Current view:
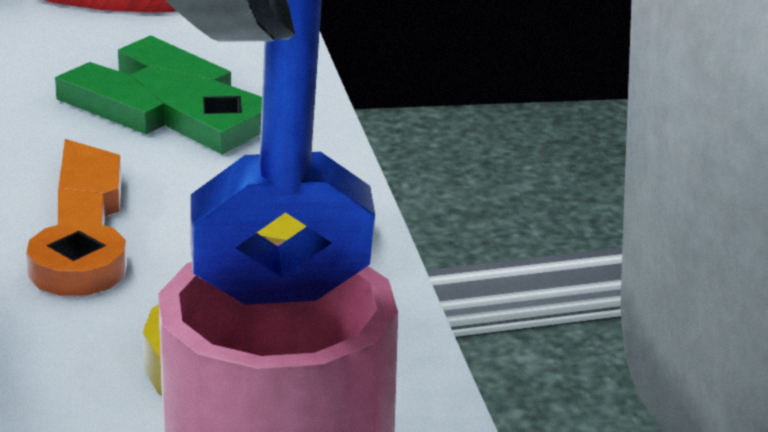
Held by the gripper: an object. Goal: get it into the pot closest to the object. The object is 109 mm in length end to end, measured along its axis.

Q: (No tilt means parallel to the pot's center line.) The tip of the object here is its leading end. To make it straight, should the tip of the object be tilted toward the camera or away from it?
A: The tip should be tilted 17.6° toward the camera.
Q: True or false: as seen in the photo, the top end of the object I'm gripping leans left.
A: False
